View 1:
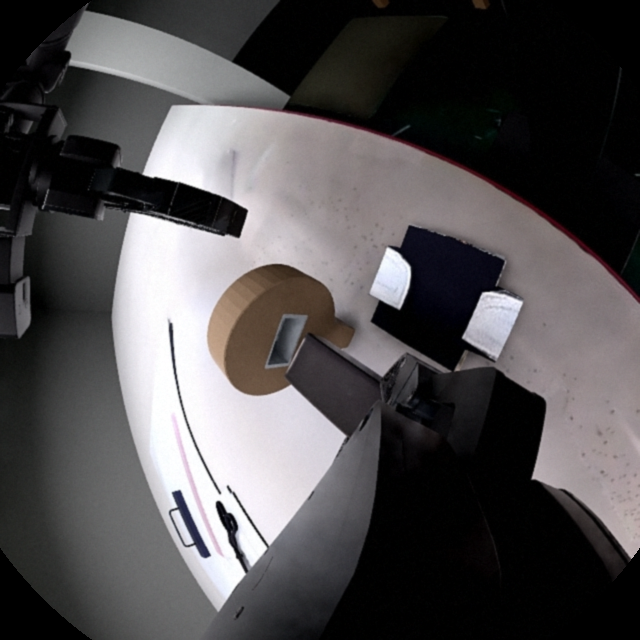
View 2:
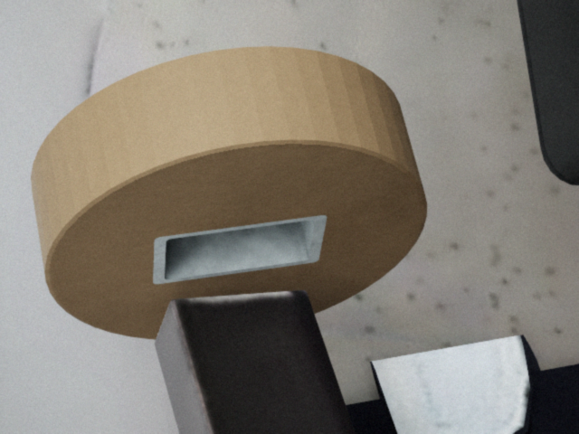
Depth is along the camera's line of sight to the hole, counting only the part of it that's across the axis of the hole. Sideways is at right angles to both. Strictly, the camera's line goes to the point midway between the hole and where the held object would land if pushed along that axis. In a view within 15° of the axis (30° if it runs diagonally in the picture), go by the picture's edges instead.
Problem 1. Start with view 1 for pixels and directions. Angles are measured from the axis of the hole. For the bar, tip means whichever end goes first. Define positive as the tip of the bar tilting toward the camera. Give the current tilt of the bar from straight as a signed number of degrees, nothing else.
-7
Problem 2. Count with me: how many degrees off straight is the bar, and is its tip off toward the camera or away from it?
7 degrees, away from the camera.
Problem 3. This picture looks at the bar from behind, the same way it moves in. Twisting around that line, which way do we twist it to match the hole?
Counterclockwise.
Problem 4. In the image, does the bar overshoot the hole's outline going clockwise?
Yes.
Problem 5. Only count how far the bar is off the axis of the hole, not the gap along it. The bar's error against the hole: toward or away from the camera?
Away
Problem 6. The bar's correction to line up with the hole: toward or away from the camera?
Toward
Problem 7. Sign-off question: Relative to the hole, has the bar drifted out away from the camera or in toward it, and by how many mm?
Out away from the camera, 10 mm
